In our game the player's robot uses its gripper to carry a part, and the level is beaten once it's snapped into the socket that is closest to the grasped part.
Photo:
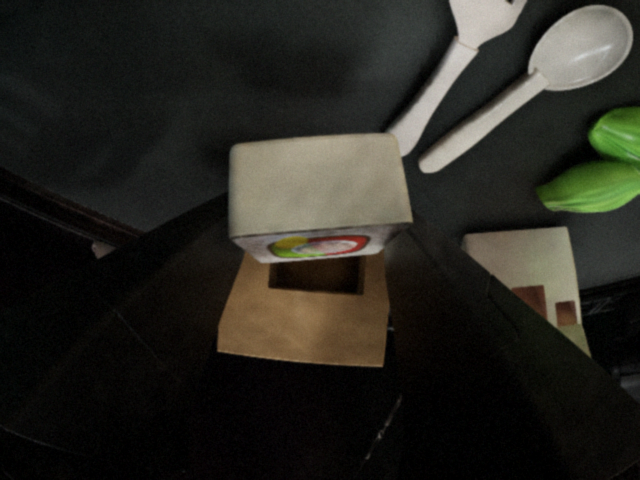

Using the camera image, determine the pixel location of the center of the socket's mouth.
(317, 263)
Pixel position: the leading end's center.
(316, 225)
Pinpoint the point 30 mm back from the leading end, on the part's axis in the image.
(315, 190)
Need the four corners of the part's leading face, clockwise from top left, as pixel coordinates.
(258, 198), (368, 189), (377, 254), (261, 263)
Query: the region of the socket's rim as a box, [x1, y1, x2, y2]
[267, 231, 367, 296]
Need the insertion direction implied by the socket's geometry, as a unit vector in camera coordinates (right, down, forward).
[0.00, 0.13, 0.99]
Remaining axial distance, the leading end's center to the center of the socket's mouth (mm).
Hard to tell from nearly end-on: about 17 to 30 mm. A look from the side would settle it.
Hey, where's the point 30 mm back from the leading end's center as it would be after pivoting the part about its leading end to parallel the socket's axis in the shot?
(314, 201)
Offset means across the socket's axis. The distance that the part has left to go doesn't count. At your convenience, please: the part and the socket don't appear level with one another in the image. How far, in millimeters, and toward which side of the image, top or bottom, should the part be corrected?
Toward the bottom, 11 mm
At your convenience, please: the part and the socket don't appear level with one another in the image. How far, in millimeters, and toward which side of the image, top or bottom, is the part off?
Toward the top, 11 mm
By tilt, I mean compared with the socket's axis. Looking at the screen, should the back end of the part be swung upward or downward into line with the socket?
downward
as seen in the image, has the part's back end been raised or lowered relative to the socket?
it's been raised.
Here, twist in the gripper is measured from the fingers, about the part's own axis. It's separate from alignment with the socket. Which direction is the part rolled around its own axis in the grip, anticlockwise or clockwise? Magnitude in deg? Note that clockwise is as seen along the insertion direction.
Anticlockwise, 10 degrees
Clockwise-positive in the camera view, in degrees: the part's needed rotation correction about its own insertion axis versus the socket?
9°
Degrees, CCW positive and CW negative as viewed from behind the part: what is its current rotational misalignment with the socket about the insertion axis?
9°
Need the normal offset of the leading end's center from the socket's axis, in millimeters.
11 mm
